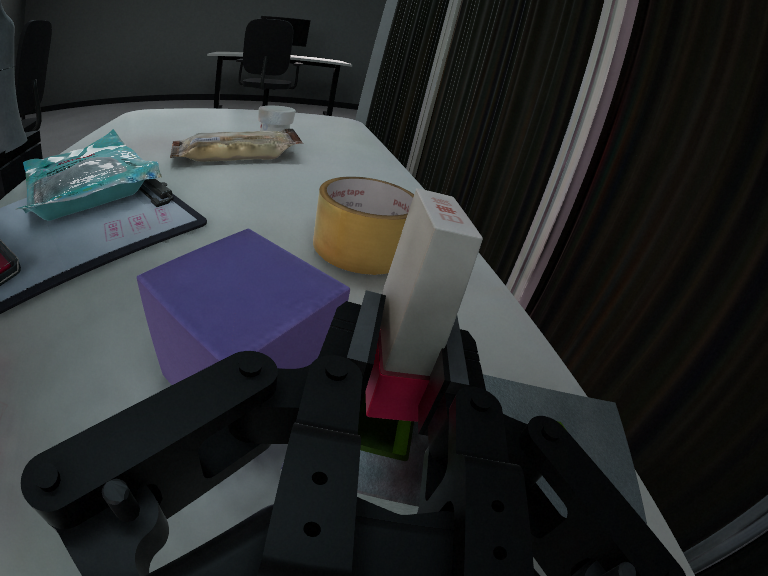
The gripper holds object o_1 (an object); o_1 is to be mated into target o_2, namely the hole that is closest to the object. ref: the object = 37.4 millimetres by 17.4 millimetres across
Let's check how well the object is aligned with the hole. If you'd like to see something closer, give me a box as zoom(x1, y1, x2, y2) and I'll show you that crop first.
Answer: zoom(190, 166, 600, 576)
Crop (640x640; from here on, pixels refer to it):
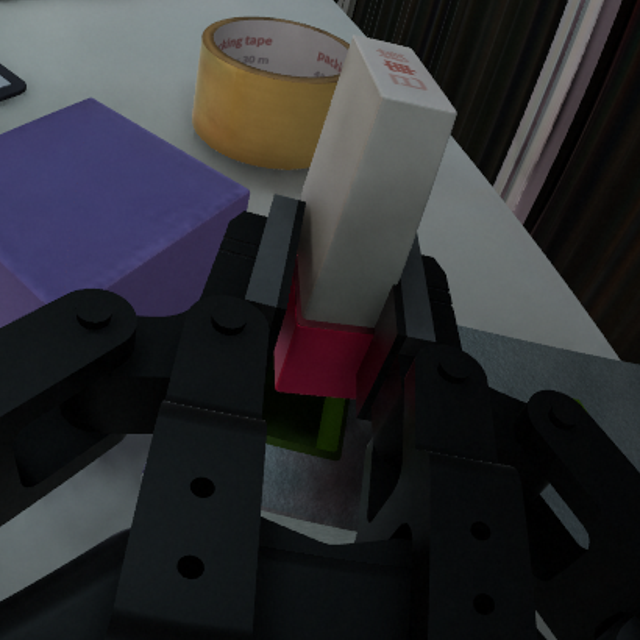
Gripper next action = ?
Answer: Tilt the object's upper end 4.9° closer to the camera, pivoting on its leading end. Roll it 12.2° clockwise, as seen from its upper end. Move the object 1.8 mm right. Then slide it straight in.
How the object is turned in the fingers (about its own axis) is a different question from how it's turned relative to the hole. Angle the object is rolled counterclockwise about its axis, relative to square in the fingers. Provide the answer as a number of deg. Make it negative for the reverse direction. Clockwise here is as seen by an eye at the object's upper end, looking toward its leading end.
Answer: 8.4
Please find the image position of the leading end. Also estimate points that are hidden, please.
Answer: (311, 331)
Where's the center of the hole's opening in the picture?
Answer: (305, 371)
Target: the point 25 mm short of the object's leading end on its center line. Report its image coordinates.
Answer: (341, 244)
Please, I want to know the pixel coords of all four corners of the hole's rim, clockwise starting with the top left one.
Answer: (280, 302), (356, 322), (336, 452), (243, 429)
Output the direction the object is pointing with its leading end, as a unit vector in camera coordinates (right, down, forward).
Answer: [-0.23, 0.83, 0.50]
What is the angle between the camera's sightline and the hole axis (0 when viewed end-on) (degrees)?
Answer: 38.1
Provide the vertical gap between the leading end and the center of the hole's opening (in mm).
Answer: 15.0
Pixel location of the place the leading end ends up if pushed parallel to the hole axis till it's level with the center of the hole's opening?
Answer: (298, 370)
